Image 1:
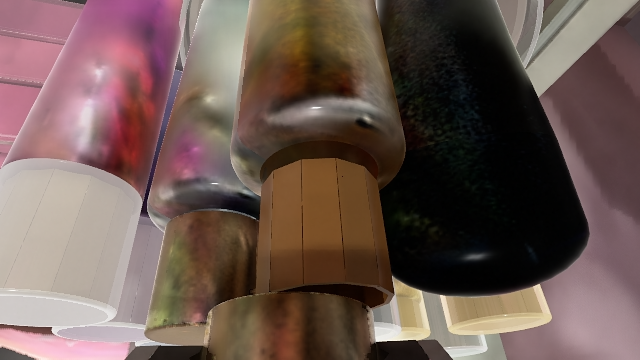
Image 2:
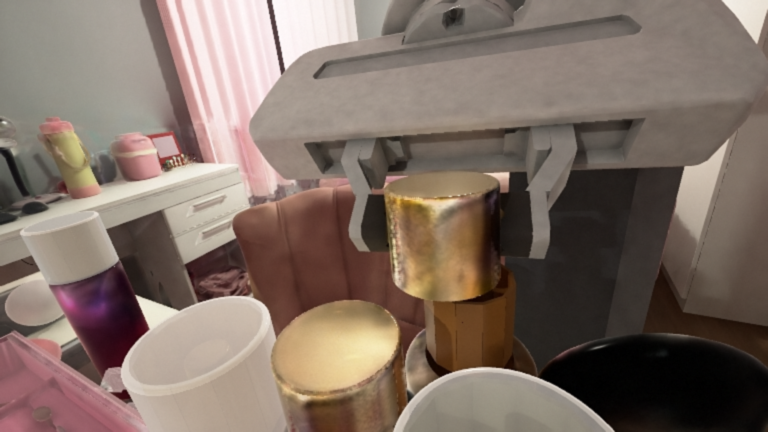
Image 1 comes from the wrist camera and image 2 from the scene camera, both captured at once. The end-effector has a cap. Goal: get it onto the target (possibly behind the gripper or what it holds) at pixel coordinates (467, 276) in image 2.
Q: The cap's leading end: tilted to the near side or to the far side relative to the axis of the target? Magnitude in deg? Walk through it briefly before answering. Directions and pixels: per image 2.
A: If it were straight, the cap would be seen about 58° from end-on
It's seen about 61° from end-on
Its rear end leans 61 - 58 = 3° to the far side, so its leading end points to the near side
=> 3° to the near side

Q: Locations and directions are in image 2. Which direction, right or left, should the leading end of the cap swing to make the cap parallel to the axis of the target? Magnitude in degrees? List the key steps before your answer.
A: Leading end at (444, 271)
30 mm back along its center line: (441, 195)
If it were straight, that would be at (442, 196)
The difference has a component of 1.7 px left
At about 2.93 px/mm, that's 1.7 / 2.93 = 0.6 mm
Its rear end leans asin(0.6 / 30) = 1° that way, so its leading end points right
=> 1° left
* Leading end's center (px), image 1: (291, 317)
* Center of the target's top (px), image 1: (325, 302)
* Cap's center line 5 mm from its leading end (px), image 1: (291, 339)
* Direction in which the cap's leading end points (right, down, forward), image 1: [-0.03, -0.81, 0.58]
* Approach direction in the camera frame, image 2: [0.09, 0.93, 0.37]
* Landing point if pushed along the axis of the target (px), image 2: (444, 277)
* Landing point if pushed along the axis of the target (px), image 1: (291, 306)
